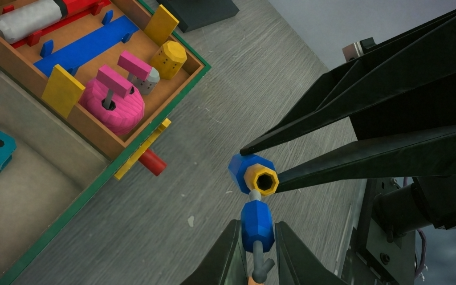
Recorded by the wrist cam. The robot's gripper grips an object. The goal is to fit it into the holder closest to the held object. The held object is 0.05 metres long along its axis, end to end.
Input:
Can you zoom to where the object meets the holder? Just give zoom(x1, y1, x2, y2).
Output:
zoom(200, 150, 300, 250)
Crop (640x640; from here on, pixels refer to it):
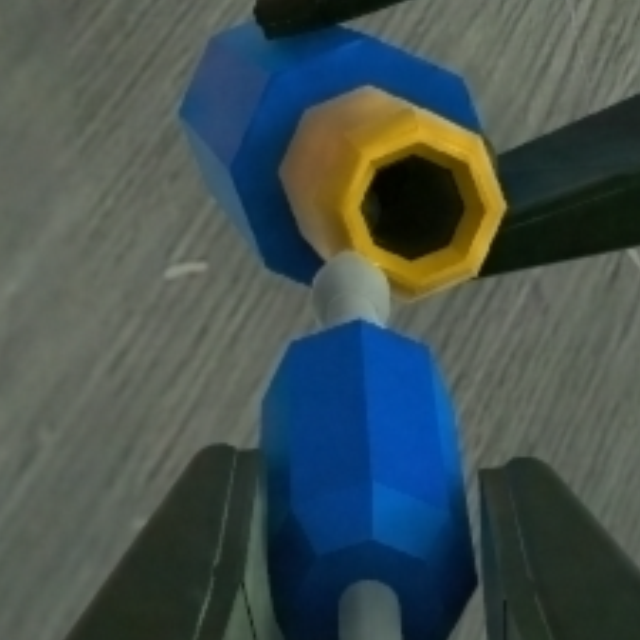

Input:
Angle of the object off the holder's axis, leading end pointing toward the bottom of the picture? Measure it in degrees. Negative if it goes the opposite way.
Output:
-13.5

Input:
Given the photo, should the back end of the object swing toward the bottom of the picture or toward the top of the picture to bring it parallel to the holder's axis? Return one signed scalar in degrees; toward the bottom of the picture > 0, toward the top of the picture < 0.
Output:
-13.5

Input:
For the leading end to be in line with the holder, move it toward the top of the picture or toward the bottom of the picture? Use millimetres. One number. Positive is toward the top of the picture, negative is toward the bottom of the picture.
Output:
2.8

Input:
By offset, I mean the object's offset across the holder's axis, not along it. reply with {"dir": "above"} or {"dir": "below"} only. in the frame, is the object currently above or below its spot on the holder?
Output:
{"dir": "below"}

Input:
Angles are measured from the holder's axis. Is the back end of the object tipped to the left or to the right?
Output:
left

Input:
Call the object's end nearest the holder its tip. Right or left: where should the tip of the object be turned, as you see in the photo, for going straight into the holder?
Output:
left

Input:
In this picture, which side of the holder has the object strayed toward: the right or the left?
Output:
It has strayed toward the left.

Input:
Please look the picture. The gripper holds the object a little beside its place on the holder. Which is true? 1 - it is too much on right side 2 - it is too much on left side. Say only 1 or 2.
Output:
2

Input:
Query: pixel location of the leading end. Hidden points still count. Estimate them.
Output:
[348, 262]

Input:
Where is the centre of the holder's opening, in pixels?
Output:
[417, 209]

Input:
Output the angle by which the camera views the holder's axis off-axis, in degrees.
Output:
14.0

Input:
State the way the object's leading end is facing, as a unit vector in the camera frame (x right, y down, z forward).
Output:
[0.05, -0.28, 0.96]

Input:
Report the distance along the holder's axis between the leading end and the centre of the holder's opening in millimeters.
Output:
Hard to tell when looking along the axis: probably 0 to 10 mm. A side view would help.

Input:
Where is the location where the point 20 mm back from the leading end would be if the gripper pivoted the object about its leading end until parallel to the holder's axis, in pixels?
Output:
[407, 341]

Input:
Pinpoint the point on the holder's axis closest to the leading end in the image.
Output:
[421, 213]

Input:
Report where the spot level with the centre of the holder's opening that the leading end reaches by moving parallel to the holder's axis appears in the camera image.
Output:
[345, 257]
